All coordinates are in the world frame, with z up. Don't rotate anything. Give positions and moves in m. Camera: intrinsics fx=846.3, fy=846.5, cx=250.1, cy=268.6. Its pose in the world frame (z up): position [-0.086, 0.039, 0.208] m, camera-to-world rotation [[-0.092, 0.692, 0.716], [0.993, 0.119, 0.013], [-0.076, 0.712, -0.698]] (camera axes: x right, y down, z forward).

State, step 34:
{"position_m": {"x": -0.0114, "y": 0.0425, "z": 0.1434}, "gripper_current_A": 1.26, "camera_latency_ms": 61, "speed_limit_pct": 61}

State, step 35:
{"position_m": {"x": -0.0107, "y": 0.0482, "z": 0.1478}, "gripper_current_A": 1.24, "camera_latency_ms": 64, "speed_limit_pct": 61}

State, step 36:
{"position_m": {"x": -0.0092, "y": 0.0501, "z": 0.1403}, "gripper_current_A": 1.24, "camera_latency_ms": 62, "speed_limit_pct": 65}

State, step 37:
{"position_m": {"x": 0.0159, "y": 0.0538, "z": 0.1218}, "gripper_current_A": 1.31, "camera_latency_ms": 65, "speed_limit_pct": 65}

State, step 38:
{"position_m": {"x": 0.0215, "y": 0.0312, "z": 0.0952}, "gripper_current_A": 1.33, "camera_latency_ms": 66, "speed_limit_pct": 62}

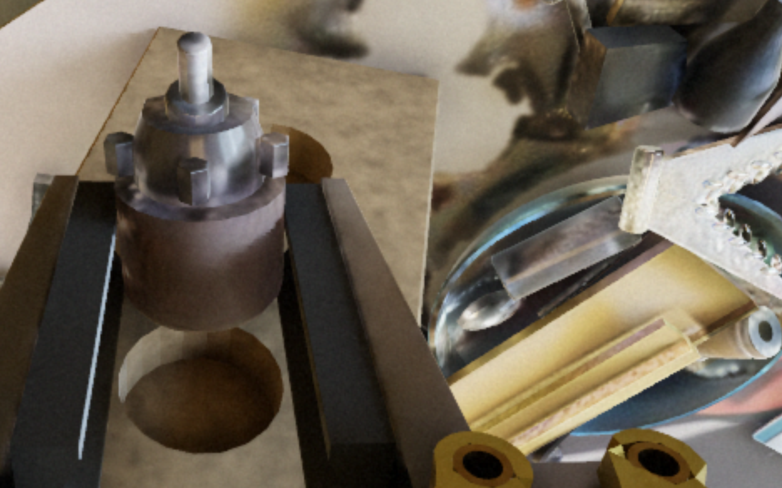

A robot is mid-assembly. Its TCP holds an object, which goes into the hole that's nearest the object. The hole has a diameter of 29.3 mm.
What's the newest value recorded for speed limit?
62%

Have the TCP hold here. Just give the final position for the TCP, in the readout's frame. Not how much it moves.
{"x": 0.0215, "y": 0.0312, "z": 0.0952}

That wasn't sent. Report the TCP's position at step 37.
{"x": 0.0159, "y": 0.0538, "z": 0.1218}
